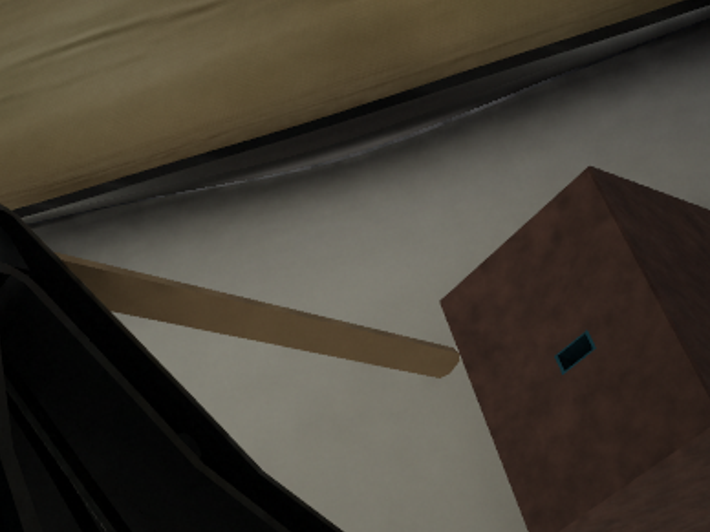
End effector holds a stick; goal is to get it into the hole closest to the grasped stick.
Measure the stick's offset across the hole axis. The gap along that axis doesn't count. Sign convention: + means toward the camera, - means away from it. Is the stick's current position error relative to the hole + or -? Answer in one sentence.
The error is +.
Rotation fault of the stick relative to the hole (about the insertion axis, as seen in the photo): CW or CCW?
CCW
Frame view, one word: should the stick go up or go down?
up
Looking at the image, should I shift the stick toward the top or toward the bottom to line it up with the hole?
Shift it toward the top of the image.
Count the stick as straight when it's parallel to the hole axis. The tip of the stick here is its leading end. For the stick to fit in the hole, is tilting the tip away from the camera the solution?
No
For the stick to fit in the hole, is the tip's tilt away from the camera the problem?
Yes
